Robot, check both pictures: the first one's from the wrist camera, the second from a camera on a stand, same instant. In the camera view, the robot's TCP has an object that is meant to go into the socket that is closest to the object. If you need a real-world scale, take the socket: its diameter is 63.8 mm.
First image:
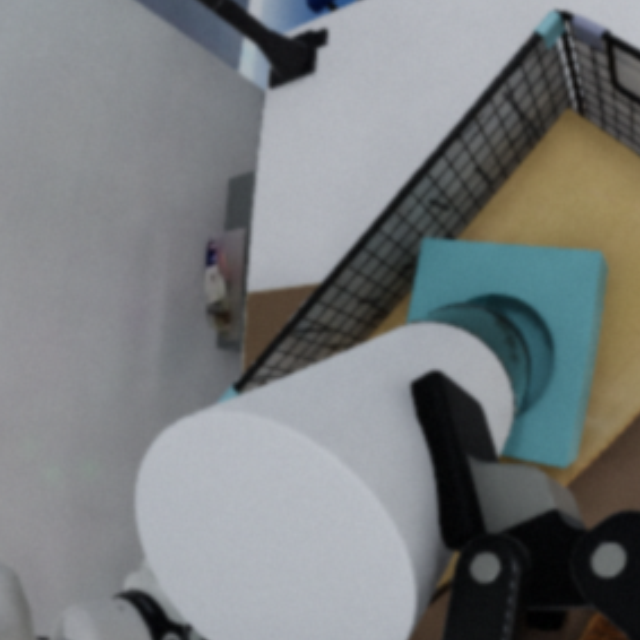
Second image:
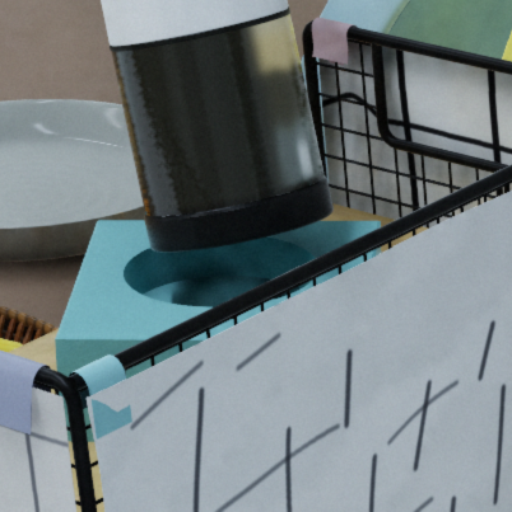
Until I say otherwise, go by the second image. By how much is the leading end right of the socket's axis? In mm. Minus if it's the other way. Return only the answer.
7.5
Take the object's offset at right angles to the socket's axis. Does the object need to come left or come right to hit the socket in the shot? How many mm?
Left, 7.5 mm
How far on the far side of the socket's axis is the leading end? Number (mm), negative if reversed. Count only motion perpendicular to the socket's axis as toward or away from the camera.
4.8
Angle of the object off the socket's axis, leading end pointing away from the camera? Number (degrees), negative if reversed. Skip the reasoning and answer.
-14
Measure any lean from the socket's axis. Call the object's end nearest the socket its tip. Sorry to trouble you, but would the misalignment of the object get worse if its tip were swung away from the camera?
No
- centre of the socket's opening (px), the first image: [490, 358]
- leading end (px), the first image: [467, 366]
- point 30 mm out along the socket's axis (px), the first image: [469, 354]
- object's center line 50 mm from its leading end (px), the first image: [442, 392]
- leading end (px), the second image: [242, 230]
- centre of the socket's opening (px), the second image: [220, 269]
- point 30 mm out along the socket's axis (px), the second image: [217, 183]
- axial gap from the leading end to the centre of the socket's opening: 11.4 mm
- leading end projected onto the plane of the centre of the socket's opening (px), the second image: [243, 263]
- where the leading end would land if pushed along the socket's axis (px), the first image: [475, 367]
